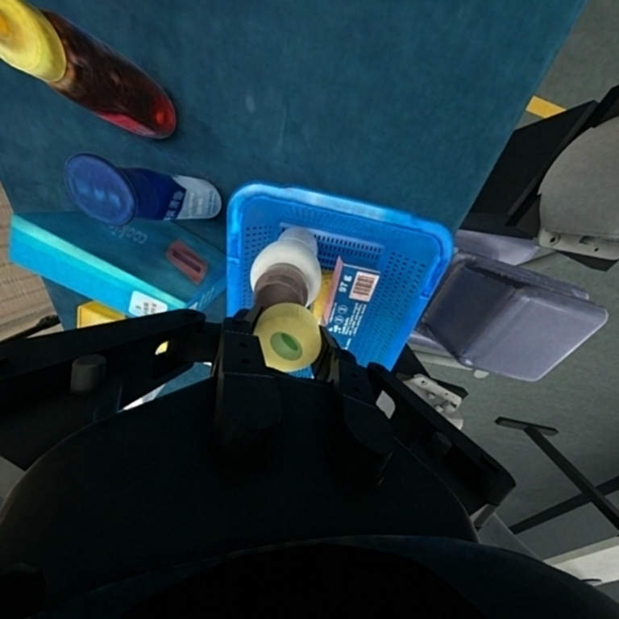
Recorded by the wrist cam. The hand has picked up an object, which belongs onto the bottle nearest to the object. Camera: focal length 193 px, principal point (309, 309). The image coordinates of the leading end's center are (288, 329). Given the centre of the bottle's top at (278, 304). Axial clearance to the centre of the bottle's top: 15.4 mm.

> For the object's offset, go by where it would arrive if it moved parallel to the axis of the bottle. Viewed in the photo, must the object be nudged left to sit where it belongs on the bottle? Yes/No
Yes

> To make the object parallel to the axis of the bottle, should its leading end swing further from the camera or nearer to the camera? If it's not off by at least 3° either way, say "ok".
ok

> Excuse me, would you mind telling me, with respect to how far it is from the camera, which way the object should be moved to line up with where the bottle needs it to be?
Nearer the camera

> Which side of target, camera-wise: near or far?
Far.
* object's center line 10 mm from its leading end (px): (287, 338)
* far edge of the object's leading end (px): (281, 353)
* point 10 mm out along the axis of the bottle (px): (275, 311)
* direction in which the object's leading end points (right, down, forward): [-0.04, -0.46, 0.89]
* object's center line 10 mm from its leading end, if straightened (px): (286, 338)
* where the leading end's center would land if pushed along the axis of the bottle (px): (290, 317)
